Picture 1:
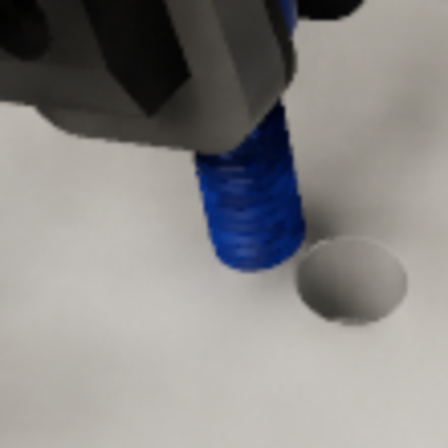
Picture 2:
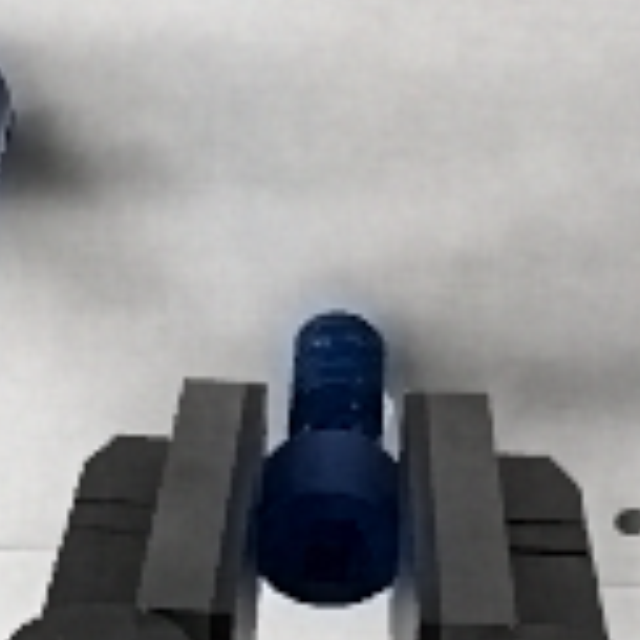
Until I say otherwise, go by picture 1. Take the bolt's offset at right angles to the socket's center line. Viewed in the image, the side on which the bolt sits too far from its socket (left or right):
Left
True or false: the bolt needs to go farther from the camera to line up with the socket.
False
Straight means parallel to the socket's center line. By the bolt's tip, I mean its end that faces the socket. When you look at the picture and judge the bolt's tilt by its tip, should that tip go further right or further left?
The tip should go further left.
